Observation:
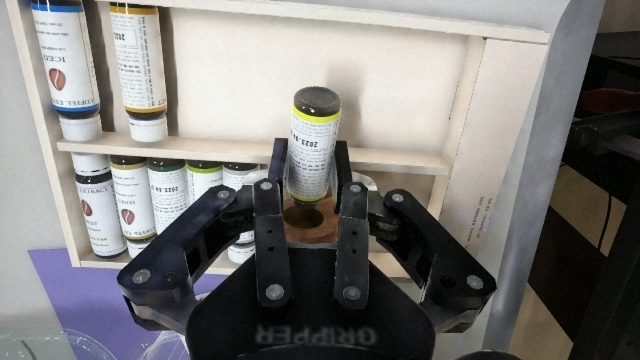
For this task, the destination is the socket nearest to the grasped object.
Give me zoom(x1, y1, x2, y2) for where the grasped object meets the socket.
zoom(190, 30, 420, 260)
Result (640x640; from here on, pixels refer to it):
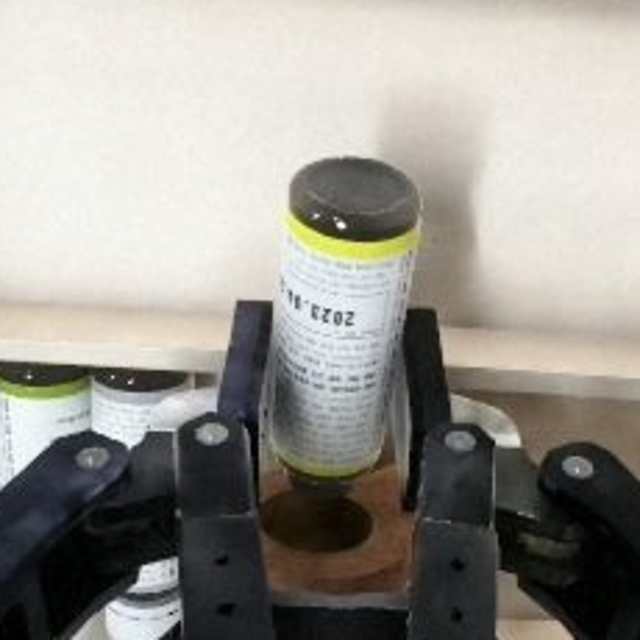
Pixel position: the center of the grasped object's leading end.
[322, 473]
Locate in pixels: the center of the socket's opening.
[315, 519]
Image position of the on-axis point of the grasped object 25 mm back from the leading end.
[332, 384]
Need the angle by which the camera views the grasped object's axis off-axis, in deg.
45
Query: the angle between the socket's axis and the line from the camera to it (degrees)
57
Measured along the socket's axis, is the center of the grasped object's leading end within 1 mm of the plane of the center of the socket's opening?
No
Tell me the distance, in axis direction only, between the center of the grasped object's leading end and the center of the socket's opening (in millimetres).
15.2
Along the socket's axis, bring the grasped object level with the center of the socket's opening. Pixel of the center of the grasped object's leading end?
[314, 532]
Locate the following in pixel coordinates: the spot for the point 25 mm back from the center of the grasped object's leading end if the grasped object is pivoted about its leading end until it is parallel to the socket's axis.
[335, 367]
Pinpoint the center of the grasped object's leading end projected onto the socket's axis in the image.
[322, 460]
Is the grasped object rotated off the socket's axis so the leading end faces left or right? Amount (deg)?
0 degrees
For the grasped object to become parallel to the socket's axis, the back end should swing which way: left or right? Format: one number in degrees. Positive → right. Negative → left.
0
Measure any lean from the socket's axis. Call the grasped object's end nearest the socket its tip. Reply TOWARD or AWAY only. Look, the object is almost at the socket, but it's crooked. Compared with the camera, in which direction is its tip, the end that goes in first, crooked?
AWAY
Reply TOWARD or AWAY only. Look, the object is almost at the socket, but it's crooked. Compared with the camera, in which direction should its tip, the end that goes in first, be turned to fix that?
TOWARD
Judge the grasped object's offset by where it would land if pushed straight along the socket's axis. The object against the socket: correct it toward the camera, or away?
away
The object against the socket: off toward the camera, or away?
toward the camera
